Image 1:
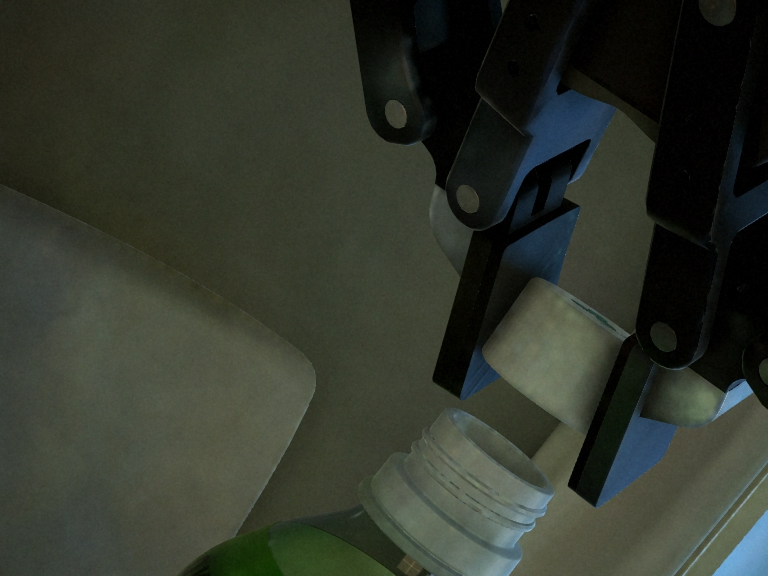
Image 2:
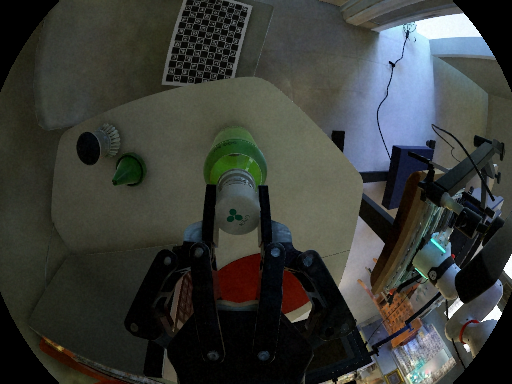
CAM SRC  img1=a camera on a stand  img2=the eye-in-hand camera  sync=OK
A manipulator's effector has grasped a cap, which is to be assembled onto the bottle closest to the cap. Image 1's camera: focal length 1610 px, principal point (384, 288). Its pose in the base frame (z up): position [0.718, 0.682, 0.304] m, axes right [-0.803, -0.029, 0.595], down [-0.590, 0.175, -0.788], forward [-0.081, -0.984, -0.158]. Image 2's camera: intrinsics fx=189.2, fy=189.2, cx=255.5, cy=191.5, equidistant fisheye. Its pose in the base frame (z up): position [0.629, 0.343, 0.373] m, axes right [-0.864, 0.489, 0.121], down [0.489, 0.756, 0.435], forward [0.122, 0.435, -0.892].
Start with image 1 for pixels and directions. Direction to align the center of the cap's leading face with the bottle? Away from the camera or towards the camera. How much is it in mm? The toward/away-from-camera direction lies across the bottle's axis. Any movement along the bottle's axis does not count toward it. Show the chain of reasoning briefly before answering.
Image 1: leading end at (547, 399), bottle at (500, 449)
Image 2: leading end at (238, 203), bottle at (237, 197)
Let g be the gap along the axis, d the offset away from image 1's camera, and s the offset to the right in image 1
s ≈ 1.0 mm
In image 1 it looks 12.3 mm out along the axis: 0.98 g + 0.19 d = 12.3
In image 2 it looks 3.7 mm out along the axis: 0.46 g - 0.85 d - 0.26 s = 3.7
Solving: g = 12.2 mm, d = 1.9 mm
Final answer: Towards, 1.9 mm
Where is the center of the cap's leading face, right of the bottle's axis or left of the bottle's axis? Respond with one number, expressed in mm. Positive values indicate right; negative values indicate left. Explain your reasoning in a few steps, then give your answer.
Leading end at (547, 399), bottle at (500, 449)
Gap along the axis ≈ 12.1 mm
Pushed straight on, it lands at (506, 451)
Its miss has a component of 5.8 px right
Scale that way ≈ 5.57 px/mm
Offset = 5.8 / 5.57 = 1.0 mm
Final answer: +1.0
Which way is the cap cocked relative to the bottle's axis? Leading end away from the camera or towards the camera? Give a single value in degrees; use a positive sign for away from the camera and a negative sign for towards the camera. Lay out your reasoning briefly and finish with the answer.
If it were straight, the cap would be seen about 81° from end-on
It's seen about 83° from end-on
Its back end leans 83 - 81 = 2° away from the camera, so its leading end points towards the camera
Final answer: -2
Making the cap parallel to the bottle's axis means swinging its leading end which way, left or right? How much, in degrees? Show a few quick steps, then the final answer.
Leading end at (547, 399)
10 mm back along its center line: (579, 354)
If it were straight, that would be at (581, 356)
The difference has a component of 3.0 px left
At about 5.62 px/mm, that's 3.0 / 5.62 = 0.5 mm
Its back end leans asin(0.5 / 10) = 3° that way, so its leading end points right
Final answer: Left, 3 deg
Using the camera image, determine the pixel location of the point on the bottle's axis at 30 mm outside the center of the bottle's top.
(603, 319)
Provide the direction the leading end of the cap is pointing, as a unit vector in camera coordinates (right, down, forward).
[-0.56, 0.82, 0.13]
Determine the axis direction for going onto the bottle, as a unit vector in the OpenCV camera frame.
[-0.59, 0.79, 0.16]
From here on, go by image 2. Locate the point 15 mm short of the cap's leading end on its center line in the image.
(237, 214)
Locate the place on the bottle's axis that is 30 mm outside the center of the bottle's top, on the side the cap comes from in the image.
(238, 220)
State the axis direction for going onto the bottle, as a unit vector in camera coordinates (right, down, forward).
[-0.12, -0.44, 0.89]
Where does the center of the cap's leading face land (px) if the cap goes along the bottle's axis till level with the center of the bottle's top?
(237, 195)
